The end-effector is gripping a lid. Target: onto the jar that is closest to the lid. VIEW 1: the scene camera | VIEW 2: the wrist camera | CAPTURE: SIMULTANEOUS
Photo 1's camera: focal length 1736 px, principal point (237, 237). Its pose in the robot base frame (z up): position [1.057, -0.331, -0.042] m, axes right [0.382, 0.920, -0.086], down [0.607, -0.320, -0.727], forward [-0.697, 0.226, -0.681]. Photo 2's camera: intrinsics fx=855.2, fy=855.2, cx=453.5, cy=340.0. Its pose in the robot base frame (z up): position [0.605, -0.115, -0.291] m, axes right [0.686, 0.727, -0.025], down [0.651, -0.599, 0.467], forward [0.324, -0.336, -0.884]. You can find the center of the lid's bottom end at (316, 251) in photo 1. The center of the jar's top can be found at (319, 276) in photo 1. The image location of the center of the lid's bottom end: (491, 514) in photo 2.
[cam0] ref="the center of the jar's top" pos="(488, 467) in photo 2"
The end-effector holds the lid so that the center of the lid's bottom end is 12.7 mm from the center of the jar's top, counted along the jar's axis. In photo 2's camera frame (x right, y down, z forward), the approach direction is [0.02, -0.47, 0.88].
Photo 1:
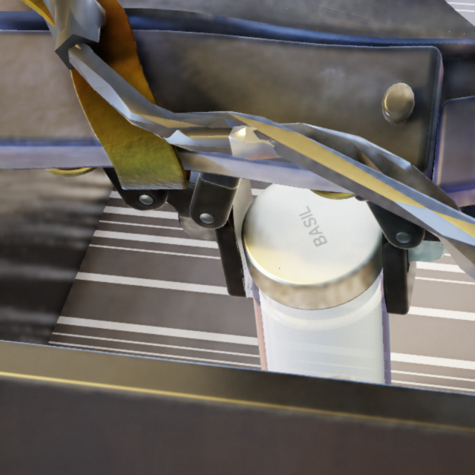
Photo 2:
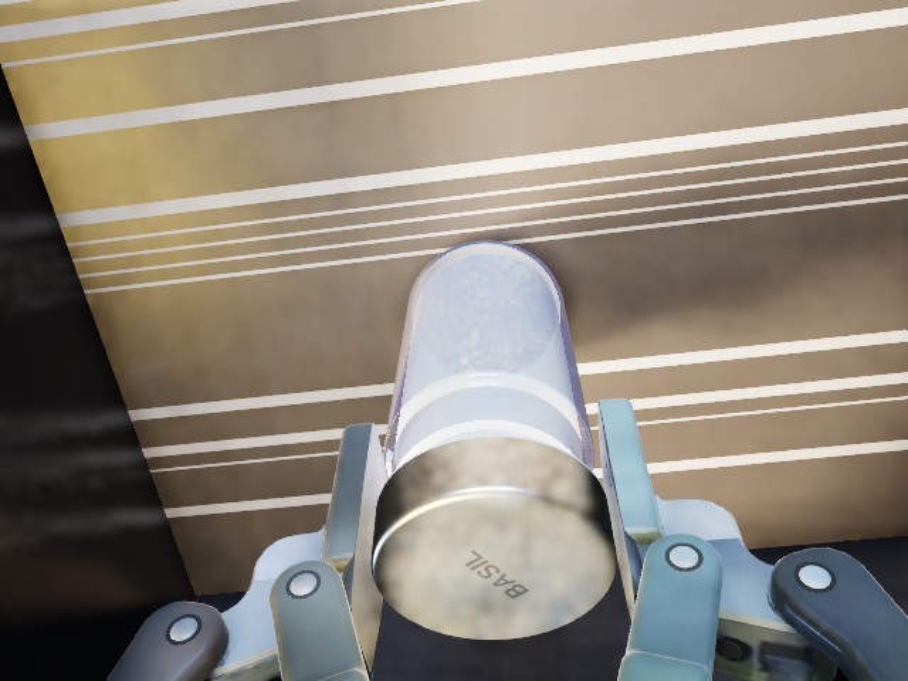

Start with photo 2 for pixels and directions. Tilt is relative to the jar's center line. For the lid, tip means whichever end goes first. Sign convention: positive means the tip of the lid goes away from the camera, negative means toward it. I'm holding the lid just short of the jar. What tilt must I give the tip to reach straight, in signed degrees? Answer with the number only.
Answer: 11.2

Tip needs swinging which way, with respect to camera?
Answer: Away from the camera.

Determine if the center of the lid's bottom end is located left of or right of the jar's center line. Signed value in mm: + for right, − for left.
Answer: 0.4

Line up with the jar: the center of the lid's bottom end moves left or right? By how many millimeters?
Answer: 0.4 mm left

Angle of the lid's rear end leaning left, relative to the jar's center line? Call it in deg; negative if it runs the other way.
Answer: -0.6

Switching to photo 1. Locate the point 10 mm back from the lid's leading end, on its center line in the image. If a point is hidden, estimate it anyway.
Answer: (313, 233)

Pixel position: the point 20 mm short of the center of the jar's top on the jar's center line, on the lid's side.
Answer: (315, 231)

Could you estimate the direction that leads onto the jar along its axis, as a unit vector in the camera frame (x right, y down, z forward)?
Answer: [0.09, 0.73, 0.68]

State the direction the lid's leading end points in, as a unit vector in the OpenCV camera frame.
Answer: [0.14, 0.58, 0.80]

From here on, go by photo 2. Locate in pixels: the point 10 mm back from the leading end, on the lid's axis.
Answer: (493, 557)

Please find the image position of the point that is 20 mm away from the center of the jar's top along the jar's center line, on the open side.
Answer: (489, 532)

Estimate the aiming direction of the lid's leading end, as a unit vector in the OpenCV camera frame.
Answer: [0.01, -0.63, 0.78]

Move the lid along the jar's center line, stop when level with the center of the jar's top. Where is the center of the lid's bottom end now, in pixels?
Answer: (490, 475)

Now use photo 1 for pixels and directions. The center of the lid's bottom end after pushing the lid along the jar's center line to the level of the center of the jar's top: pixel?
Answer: (318, 280)
